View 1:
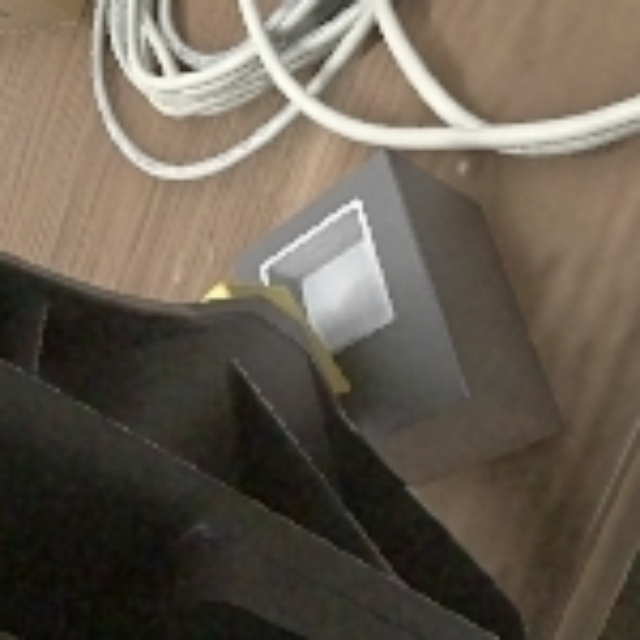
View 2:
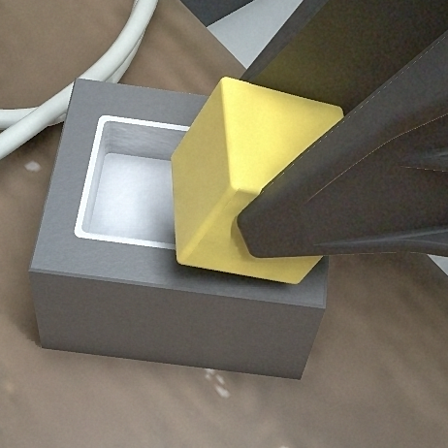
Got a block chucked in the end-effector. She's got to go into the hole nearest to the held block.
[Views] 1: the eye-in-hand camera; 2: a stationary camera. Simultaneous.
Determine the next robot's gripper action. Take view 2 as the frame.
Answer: Swing the block's rear end 20 degrees left and 8 degrees towards the camera, pivoting on its leading end. Twist it 9 degrees clockwise, as seen from its rear end. Move the block 15 mm left and 12 mm away from the camera. Then slide it straight in.
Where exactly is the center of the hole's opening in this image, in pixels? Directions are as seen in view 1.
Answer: (321, 290)
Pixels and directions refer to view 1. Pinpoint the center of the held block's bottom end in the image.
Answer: (273, 370)
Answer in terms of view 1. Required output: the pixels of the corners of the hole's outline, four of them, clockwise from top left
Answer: (264, 268), (355, 204), (388, 316), (288, 374)
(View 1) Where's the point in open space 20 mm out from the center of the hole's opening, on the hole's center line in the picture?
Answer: (254, 264)
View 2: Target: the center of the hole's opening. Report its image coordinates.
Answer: (159, 182)
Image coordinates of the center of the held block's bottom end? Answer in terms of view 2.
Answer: (232, 221)
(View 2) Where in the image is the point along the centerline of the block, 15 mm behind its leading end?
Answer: (267, 175)
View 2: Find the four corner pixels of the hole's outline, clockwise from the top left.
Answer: (104, 119), (233, 137), (218, 249), (80, 232)
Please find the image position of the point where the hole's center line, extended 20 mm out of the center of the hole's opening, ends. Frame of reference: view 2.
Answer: (162, 125)
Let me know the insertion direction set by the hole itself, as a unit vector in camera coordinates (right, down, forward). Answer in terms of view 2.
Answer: [-0.13, 0.54, 0.83]
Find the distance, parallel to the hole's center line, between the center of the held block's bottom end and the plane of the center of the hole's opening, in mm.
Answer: 8 mm
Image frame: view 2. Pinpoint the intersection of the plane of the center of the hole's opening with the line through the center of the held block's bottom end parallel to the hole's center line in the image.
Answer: (229, 240)
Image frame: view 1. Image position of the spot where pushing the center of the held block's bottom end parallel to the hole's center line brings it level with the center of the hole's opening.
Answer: (298, 377)
